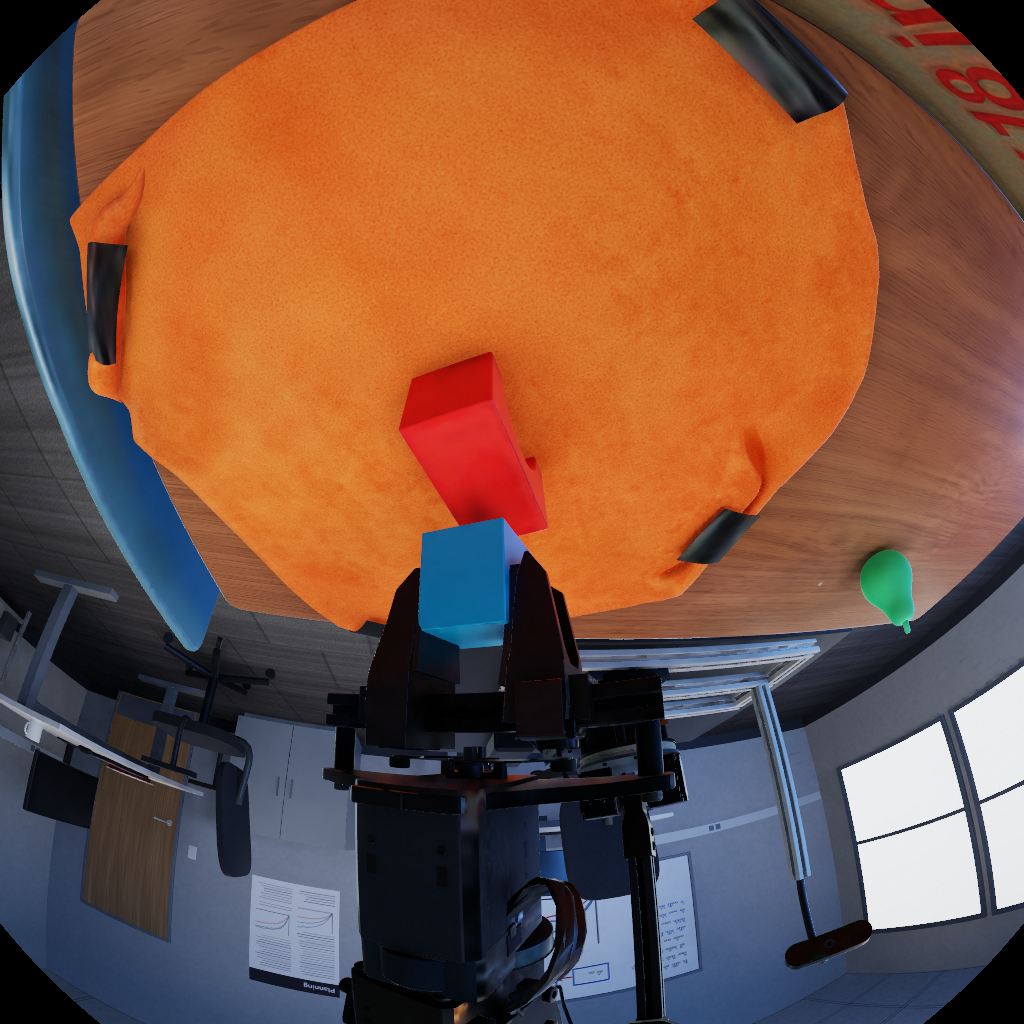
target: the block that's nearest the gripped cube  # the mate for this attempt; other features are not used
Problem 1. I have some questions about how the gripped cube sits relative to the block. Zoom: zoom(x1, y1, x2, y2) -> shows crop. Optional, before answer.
zoom(310, 300, 700, 690)
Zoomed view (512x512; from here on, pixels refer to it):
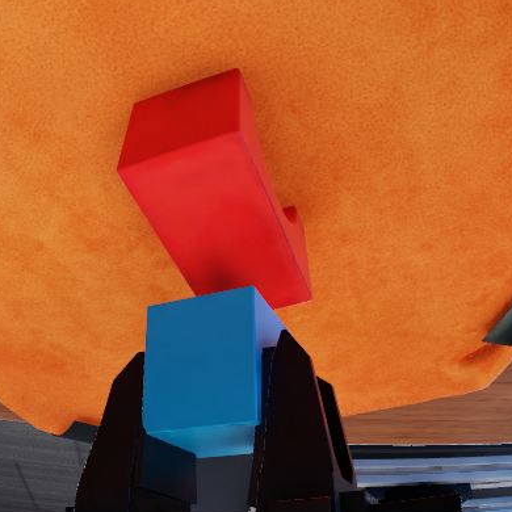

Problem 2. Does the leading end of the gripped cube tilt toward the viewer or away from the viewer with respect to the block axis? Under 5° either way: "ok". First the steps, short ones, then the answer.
If it were straight, the gripped cube would be seen about 51° from end-on
It's seen about 66° from end-on
Its back end leans 66 - 51 = 15° away from the viewer, so its leading end points toward the viewer
So: toward

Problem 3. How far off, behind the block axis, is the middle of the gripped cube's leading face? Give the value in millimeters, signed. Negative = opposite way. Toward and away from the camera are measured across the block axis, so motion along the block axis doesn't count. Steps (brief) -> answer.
Leading end at (222, 320), block at (224, 243)
Gap along the axis ≈ 15.0 mm
Pushed straight on, it lands at (223, 274)
Its miss has a component of 31.5 px away from the viewer
Scale that way ≈ 2.84 px/mm
Offset = 31.5 / 2.84 = 11.1 mm
So: +11.1

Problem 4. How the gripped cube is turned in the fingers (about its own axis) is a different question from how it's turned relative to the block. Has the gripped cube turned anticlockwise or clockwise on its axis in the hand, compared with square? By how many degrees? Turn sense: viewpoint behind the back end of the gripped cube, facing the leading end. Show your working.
Across its leading end, its midline runs from (173, 328) to (275, 312)
Square in the fingers, that would run from (173, 328) to (274, 311)
So it's rolled about 1° clockwise
So: clockwise, 1°

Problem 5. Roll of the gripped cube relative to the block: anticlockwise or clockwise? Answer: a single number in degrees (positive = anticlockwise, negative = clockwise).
0

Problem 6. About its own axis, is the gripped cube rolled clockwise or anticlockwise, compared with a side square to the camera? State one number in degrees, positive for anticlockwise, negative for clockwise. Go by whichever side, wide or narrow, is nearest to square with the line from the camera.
+22

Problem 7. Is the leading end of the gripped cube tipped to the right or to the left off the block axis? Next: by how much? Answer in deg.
left, 1°
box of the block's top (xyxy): [114, 129, 313, 326]
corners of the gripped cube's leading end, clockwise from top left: (143, 304), (253, 284), (292, 334), (198, 349)
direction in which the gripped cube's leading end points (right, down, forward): [-0.03, -0.89, 0.46]
